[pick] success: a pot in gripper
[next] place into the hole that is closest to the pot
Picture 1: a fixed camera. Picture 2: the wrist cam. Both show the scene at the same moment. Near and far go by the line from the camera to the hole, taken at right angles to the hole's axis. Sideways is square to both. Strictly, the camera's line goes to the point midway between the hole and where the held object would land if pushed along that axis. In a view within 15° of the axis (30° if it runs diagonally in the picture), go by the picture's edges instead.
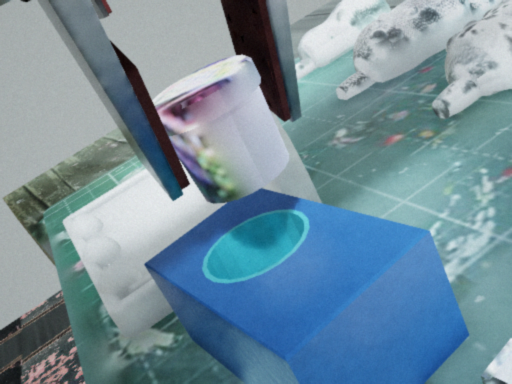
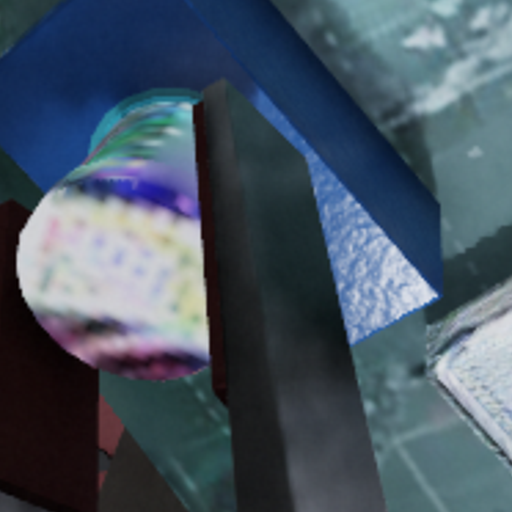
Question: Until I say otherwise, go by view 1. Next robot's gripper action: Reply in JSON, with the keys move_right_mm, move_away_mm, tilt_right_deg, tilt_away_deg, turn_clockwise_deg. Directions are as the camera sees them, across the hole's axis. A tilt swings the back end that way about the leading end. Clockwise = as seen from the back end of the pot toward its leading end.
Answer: {"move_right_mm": -7.1, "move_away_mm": -7.0, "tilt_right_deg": 1, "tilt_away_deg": 0, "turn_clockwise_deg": 0}
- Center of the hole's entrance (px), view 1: (254, 243)
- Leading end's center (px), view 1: (246, 175)
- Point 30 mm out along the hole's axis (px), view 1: (209, 158)
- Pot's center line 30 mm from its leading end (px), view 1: (197, 85)
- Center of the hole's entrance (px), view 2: (179, 175)
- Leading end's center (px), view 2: (181, 180)
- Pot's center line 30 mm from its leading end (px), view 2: (130, 285)
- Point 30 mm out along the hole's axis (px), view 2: (137, 264)
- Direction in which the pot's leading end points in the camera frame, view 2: [0.23, -0.47, 0.85]
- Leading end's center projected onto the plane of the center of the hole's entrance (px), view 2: (202, 133)
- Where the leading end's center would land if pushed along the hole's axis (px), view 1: (270, 223)
